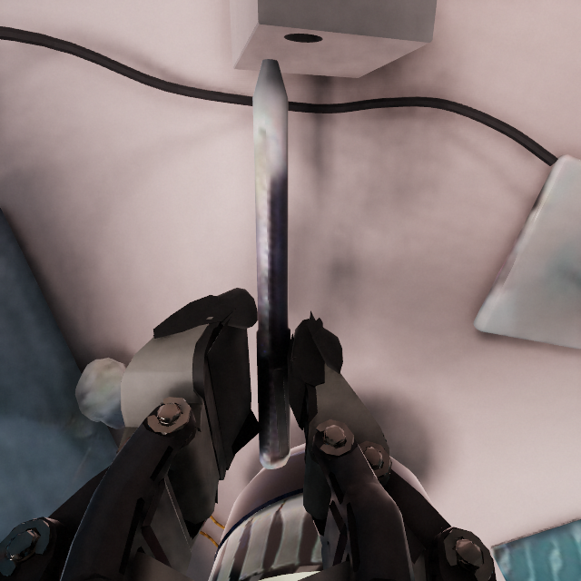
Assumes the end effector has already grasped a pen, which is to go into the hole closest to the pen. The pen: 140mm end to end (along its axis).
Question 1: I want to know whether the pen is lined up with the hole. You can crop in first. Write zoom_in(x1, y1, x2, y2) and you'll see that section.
zoom_in(150, 0, 370, 220)
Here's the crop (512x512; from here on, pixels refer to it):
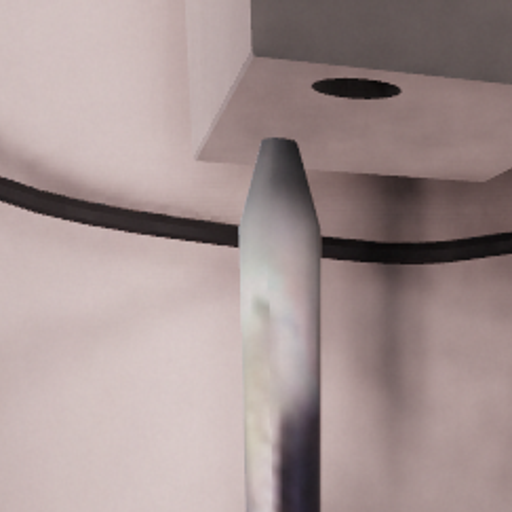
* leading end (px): (279, 141)
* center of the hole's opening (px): (356, 88)
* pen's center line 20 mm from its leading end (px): (281, 310)
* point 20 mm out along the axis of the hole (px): (355, 265)
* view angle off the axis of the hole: 73.8 deg
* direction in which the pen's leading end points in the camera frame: [0.00, -0.97, -0.23]
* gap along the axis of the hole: 5.8 mm
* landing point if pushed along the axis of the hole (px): (278, 88)
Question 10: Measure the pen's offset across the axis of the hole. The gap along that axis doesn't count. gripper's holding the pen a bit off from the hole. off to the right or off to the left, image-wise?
to the left
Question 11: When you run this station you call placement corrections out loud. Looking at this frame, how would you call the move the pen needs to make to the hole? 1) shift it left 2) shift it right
2
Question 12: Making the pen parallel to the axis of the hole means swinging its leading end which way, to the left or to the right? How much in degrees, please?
0.0 deg
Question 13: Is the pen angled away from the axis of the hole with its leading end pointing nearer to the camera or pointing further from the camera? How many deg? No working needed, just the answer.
6.1 deg further
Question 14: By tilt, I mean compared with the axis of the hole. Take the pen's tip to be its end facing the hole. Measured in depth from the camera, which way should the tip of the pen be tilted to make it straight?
Toward the camera
